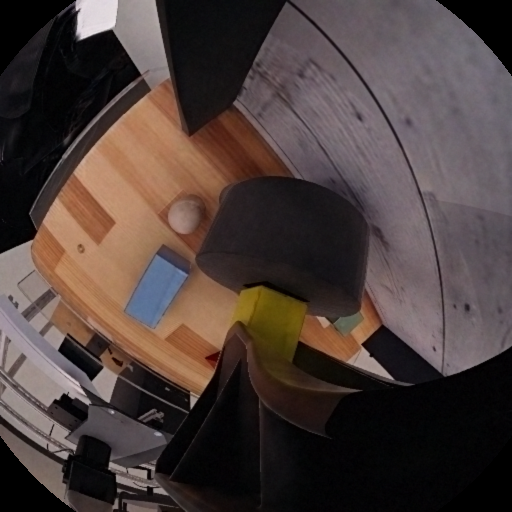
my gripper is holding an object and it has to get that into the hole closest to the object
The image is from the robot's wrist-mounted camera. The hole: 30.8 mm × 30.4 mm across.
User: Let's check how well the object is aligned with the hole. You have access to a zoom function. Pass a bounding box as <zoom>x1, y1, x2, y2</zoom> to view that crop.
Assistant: <zoom>200, 230, 350, 380</zoom>
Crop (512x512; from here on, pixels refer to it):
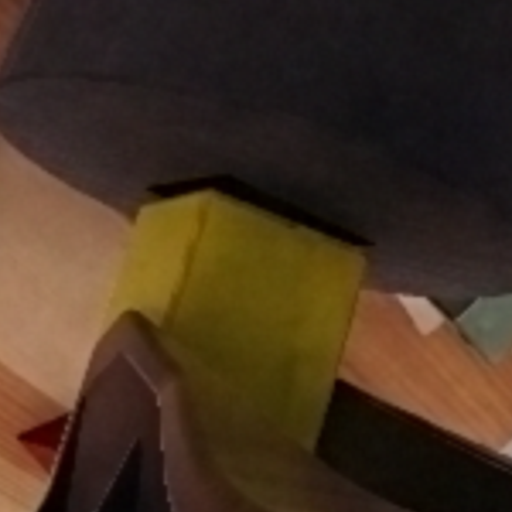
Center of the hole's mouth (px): (255,216)
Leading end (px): (250,226)
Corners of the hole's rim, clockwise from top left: (142,187), (227,173), (379,245), (276,246)
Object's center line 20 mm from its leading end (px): (213,344)
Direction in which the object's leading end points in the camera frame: [0.30, -0.89, 0.35]
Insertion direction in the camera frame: [0.32, -0.88, 0.35]
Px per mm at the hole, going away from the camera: 1.3
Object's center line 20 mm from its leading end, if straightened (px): (211,344)
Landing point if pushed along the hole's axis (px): (255,209)
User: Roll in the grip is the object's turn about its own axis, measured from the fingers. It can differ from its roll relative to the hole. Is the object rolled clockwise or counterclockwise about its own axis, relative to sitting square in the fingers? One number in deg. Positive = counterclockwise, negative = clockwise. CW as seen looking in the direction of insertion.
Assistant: +0.5
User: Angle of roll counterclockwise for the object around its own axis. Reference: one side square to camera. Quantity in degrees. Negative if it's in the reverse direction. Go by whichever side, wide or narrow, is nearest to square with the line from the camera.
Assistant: -24.8
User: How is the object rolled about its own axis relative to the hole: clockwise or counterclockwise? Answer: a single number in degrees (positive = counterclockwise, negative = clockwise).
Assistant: +4.8
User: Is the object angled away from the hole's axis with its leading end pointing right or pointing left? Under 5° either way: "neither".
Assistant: neither
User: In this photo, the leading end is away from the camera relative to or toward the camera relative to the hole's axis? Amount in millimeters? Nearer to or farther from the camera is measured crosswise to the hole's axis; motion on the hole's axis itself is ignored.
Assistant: Can't tell exactly from this view: somewhere between 10.0 mm toward and 2.0 mm away. A closer look or another angle would help.
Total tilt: 1.2°
